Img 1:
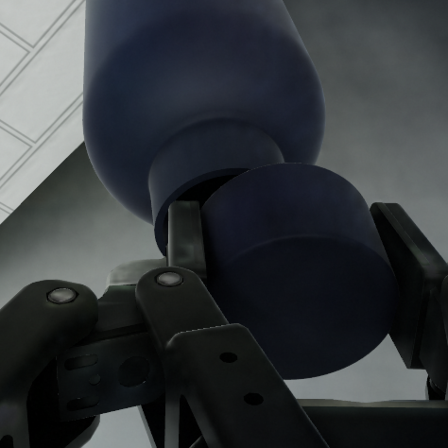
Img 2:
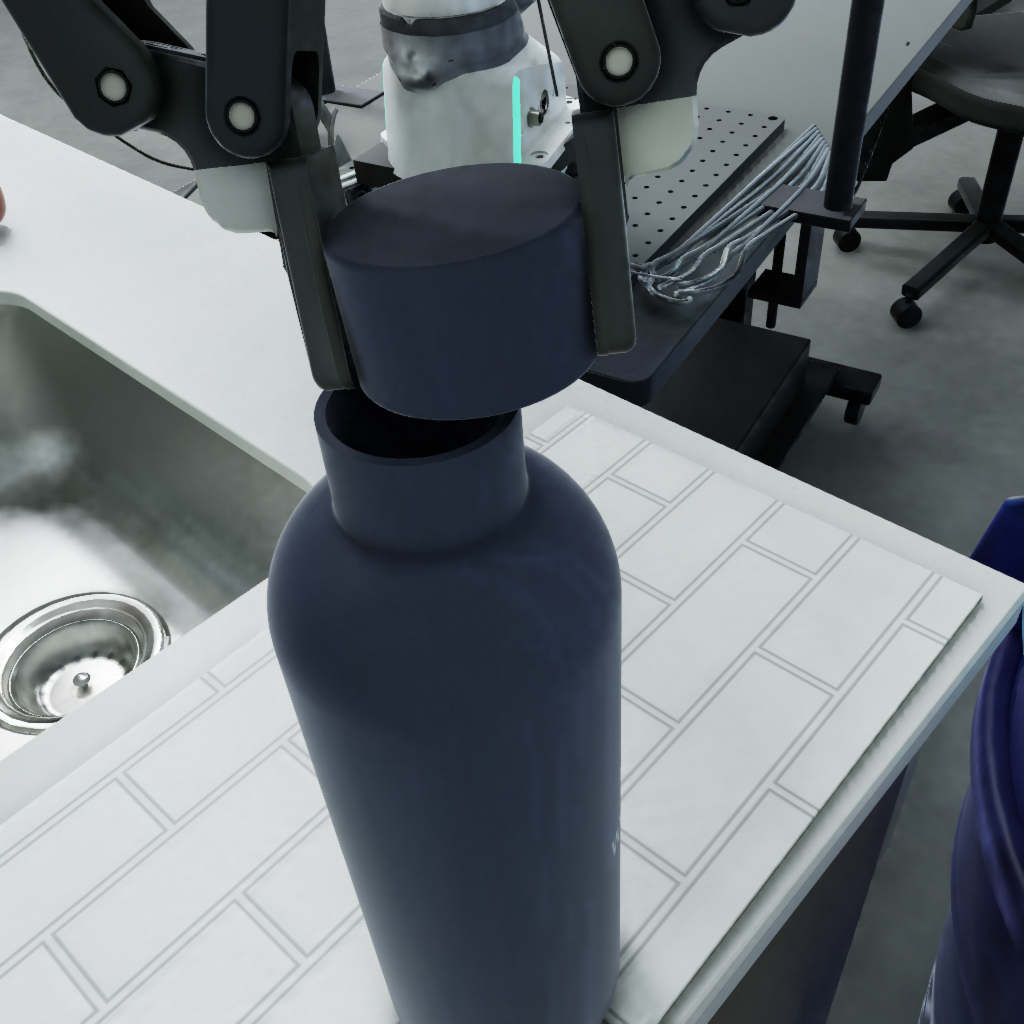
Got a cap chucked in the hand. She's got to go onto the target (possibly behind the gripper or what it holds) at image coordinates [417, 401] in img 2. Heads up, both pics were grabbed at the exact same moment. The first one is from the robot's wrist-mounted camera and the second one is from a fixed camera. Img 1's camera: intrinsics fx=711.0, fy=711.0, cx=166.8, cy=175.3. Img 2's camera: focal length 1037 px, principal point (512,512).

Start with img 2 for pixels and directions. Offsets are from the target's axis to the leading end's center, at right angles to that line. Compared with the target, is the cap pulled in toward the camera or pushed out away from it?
Pushed out
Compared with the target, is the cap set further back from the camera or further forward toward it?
Further back
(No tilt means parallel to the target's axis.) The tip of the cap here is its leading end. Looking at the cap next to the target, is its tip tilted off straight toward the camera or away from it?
Its tip is tilted off toward the camera.
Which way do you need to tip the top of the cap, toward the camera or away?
toward
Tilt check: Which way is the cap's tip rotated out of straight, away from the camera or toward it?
The tip is rotated 4° toward the camera.
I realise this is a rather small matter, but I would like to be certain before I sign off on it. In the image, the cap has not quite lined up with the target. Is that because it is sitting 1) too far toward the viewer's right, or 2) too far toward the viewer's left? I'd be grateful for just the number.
1
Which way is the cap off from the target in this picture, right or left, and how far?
Right, 11.9 mm
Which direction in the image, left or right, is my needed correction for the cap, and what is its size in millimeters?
Left, 11.9 mm
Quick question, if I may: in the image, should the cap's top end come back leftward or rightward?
It should come back 4° rightward.
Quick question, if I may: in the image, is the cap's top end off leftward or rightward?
It is off 4° leftward.
